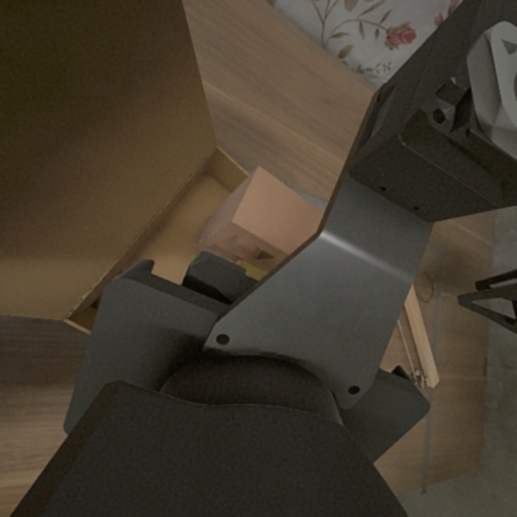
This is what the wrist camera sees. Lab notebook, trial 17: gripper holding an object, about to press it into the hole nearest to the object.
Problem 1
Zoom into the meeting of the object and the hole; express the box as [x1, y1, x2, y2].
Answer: [170, 160, 350, 340]
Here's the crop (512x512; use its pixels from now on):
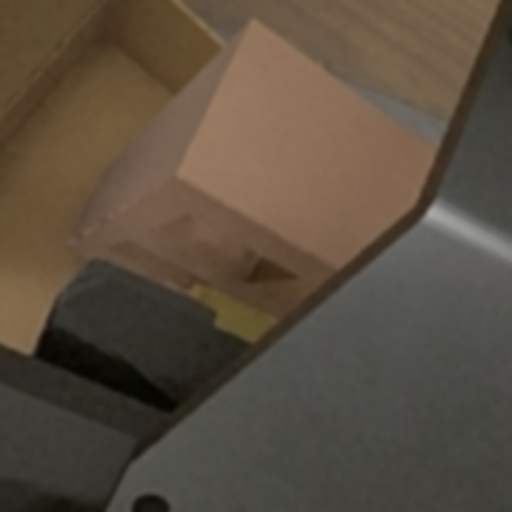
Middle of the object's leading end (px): (251, 308)
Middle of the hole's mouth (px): (221, 252)
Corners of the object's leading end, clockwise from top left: (194, 281), (289, 325), (318, 339), (204, 287)
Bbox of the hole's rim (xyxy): [149, 213, 301, 283]
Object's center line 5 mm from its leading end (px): (243, 326)
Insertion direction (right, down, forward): [0.40, -0.89, 0.22]
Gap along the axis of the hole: 10.9 mm
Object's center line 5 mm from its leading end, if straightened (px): (243, 326)
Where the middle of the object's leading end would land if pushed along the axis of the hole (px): (268, 270)
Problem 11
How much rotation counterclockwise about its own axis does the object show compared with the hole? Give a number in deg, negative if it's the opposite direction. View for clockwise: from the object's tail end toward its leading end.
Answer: 11
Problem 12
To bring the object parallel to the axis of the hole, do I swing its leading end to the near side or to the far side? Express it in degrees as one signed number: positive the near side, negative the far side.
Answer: -11
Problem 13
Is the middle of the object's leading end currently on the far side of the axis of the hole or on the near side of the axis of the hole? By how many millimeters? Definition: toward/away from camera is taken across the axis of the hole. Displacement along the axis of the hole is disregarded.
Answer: Hard to tell from this view: probably between 8.0 mm to the near side and 6.0 mm to the far side. A closer look or another angle would help.
